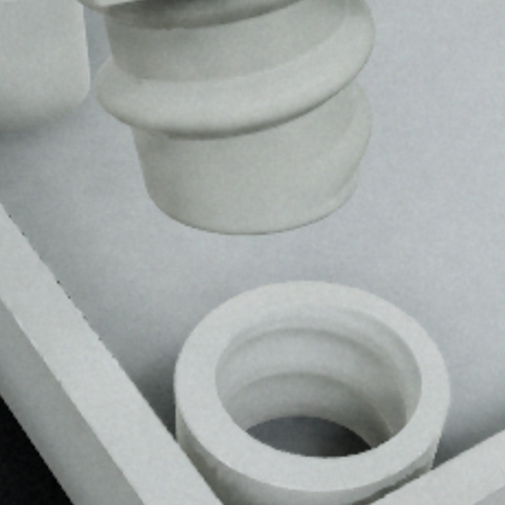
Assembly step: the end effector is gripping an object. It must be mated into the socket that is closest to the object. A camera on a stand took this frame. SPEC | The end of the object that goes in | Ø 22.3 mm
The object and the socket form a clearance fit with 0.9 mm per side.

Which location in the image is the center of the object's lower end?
(257, 182)
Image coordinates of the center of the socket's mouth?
(321, 376)
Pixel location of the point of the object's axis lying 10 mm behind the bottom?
(242, 87)
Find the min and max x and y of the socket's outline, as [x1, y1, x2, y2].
[216, 304, 420, 457]
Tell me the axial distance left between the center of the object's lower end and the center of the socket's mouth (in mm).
30.5
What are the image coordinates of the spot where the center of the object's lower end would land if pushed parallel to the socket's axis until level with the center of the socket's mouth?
(249, 374)
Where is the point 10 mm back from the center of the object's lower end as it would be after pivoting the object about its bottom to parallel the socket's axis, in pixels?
(261, 98)
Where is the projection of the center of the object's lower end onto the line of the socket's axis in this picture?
(346, 189)
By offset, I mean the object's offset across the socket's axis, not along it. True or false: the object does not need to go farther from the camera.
False
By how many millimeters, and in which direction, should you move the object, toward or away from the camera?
0.6 mm away from the camera
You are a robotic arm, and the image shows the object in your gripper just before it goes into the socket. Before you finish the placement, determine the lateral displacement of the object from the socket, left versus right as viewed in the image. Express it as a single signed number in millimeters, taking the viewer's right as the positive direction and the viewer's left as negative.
-8.4 mm
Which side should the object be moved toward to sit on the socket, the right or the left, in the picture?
right
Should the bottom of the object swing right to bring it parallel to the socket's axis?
No
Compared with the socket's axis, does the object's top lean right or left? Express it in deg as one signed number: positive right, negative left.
-10
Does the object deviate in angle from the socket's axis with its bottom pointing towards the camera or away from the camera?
Towards
